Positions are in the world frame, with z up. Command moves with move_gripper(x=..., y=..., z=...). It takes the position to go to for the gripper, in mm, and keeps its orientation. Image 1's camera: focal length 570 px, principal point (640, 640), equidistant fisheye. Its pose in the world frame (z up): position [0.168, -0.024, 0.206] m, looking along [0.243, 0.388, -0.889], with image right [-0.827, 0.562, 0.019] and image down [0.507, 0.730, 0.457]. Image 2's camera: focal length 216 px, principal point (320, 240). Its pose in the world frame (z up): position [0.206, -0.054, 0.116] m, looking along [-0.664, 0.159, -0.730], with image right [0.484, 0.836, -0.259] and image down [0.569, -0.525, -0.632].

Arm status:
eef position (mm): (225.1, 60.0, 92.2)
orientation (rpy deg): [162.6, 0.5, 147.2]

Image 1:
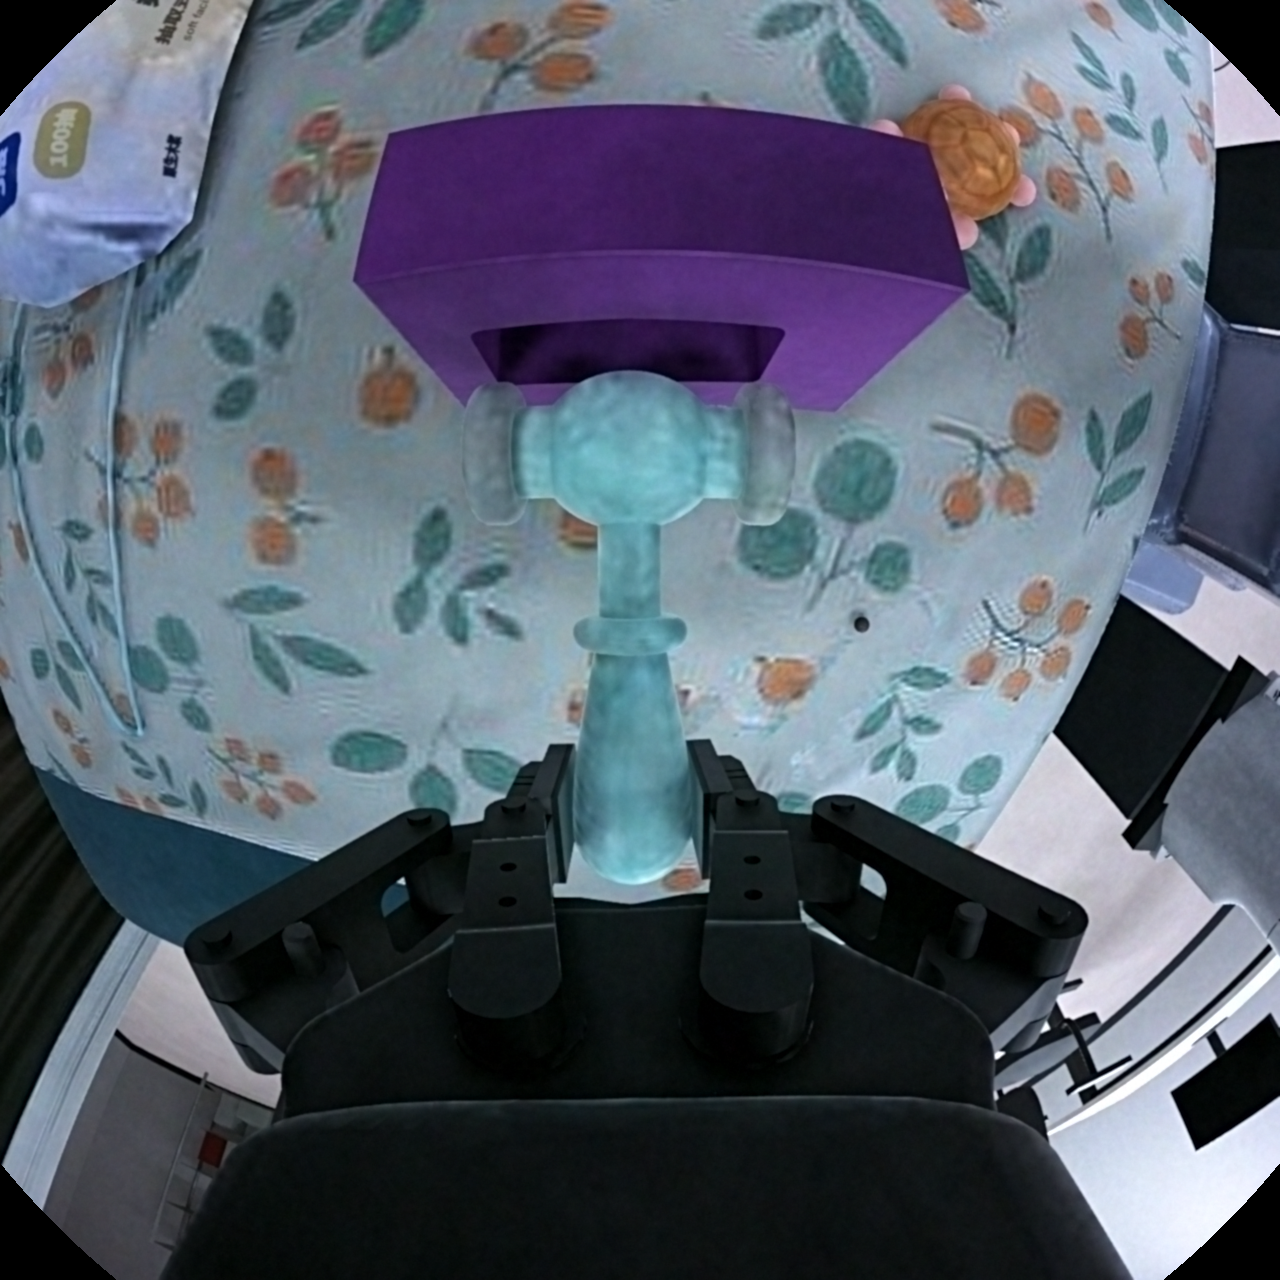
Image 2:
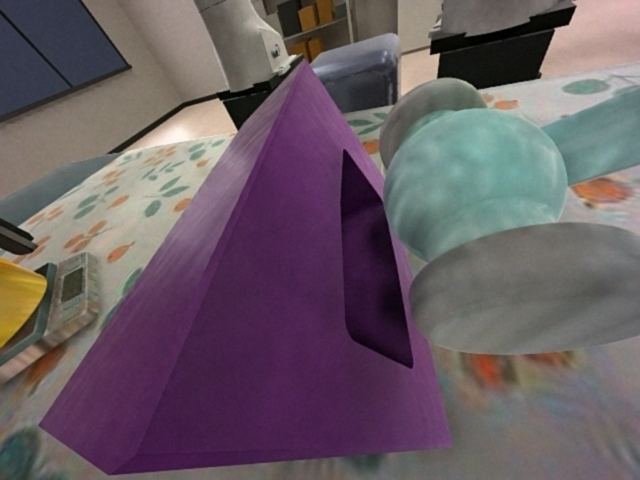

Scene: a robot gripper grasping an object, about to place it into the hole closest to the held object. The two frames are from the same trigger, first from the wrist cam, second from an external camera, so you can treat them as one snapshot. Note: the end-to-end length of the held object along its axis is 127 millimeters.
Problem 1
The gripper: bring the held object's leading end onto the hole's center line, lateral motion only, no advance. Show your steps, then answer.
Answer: Now at (225.1, 60.0, 92.2)
Move by (1.4, 1.9, -5.2)
x: 225.1 + 1.4 = 226.5
y: 60.0 + 1.9 = 61.9
z: 92.2 - 5.2 = 87.0
Final answer: move_gripper(x=226.5, y=61.9, z=87.0)
